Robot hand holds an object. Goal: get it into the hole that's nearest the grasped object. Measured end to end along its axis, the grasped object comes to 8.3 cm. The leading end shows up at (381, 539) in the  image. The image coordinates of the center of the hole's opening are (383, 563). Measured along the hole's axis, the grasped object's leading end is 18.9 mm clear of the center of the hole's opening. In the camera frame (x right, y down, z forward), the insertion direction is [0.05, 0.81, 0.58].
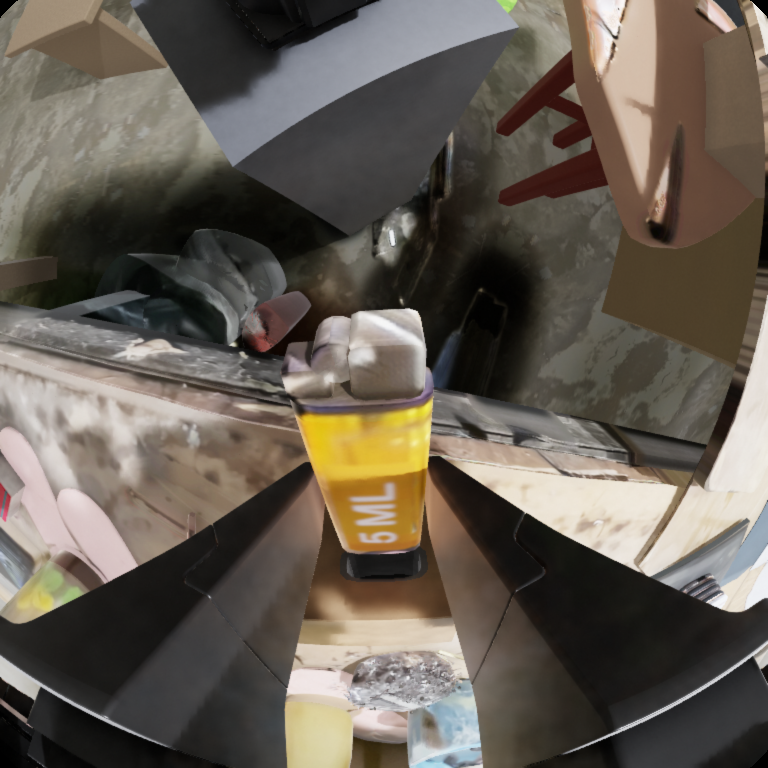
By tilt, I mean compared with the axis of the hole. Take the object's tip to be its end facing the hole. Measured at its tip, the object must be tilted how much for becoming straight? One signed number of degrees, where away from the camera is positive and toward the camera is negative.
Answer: -7°
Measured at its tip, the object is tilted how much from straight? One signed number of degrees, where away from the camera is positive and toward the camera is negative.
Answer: +7°
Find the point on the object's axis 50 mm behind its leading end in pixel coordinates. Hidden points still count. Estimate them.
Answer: (369, 452)
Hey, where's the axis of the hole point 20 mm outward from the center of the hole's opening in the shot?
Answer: (380, 537)
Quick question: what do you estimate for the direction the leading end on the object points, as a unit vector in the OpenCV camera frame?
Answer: [0.04, 0.73, 0.68]
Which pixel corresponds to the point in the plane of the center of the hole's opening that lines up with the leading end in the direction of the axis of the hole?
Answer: (384, 563)
